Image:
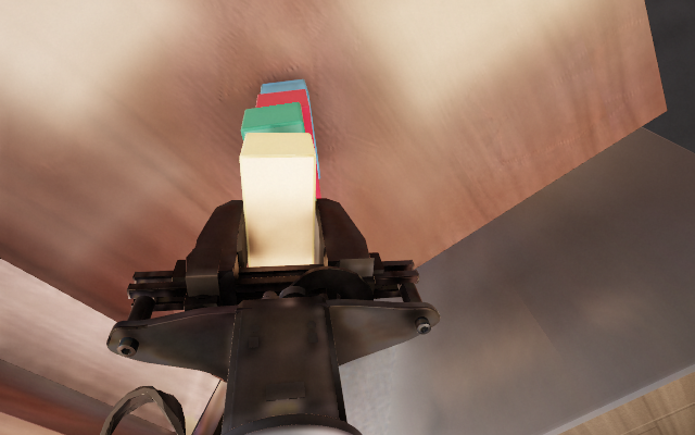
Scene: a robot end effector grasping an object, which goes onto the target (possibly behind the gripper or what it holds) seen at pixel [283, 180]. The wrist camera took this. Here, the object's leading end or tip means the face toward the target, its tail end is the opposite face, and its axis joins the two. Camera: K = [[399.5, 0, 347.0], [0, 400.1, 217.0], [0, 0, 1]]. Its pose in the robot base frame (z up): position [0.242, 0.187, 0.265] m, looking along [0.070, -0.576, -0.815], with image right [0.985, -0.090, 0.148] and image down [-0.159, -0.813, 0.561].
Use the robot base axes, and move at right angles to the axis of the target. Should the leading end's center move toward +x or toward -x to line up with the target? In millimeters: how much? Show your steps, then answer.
Move to the right ≈ 1.7 mm, along [0.99, -0.16, 0.00]
Move away from the viewer ≈ 0.6 mm, along [-0.16, -0.99, 0.00]
x: 1.7 × 0.99 + 0.6 × -0.16 = 1.6 mm
Answer: 1.6 mm +x

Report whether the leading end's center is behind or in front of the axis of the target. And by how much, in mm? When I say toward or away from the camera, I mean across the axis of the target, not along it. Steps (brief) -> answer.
Leading end at [280, 195], target at [283, 180]
Gap along the axis ≈ 15.3 mm
Pushed straight on, it lands at [280, 179]
Its miss has a component of 1.0 px toward the viewer
Scale that way ≈ 1.74 px/mm
Offset = 1.0 / 1.74 = 0.6 mm
Answer: 0.6 mm in front

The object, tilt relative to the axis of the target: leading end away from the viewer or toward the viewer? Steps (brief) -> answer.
Leading end at [280, 195]
20 mm back along its center line: [281, 215]
If it were straight, that would be at [280, 219]
The difference has a component of 3.7 px toward the viewer
At about 1.91 px/mm, that's 3.7 / 1.91 = 1.9 mm
Its tail end leans asin(1.9 / 20) = 5° that way, so its leading end points away from the viewer
Answer: Away

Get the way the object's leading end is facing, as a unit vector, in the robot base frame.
[-0.02, -0.09, -1.00]

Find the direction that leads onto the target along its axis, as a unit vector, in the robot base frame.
[0.00, 0.00, -1.00]

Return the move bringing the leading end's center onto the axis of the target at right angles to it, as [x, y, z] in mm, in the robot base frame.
[1.6, -0.8, 0.0]

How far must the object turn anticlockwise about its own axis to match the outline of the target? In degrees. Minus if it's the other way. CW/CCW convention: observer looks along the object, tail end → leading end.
9

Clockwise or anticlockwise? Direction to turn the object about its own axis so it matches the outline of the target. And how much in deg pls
9 deg anticlockwise

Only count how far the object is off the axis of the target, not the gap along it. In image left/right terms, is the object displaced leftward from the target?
Yes

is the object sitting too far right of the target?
no

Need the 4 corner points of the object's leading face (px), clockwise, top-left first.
[245, 132], [311, 132], [309, 248], [253, 250]

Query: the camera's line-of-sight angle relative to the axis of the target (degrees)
29

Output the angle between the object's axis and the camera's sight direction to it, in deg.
25
